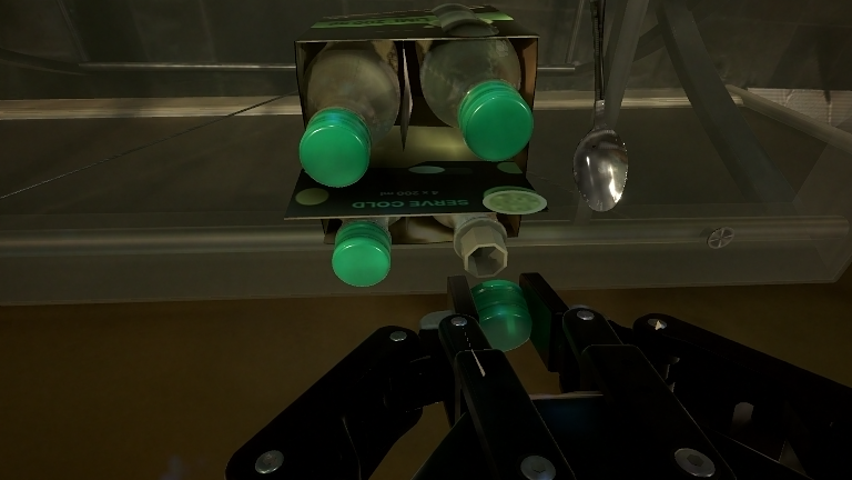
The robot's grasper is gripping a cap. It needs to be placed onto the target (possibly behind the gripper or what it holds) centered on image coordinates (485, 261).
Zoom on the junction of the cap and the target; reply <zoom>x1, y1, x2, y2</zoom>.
<zoom>420, 210, 600, 390</zoom>
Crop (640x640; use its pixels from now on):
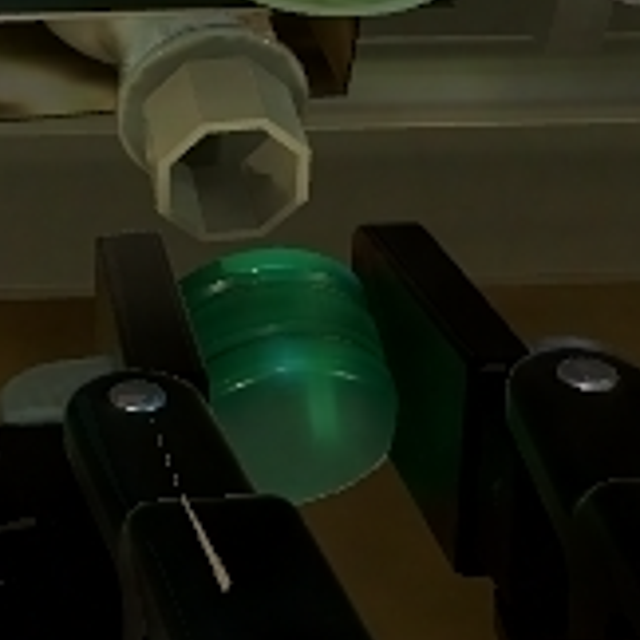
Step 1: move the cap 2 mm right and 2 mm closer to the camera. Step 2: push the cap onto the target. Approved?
No. Swing the cap's tail end 2 deg right and 7 deg closer to the camera, pivoting on its leading end. Then make that move, and push it straight on.
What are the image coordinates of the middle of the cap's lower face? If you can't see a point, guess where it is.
[256, 319]
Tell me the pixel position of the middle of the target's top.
[232, 182]
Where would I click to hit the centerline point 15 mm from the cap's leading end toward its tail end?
[281, 430]
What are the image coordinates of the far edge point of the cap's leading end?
[275, 384]
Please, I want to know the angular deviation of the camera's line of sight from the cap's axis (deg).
52 deg
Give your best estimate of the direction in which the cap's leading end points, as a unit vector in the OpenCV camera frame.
[-0.06, -0.67, 0.74]
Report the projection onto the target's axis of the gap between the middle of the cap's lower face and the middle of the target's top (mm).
22 mm
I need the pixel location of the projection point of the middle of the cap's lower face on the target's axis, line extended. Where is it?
[267, 305]
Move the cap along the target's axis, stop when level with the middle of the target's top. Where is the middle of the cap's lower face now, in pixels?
[222, 196]
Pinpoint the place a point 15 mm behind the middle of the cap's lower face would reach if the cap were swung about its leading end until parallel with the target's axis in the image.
[283, 419]
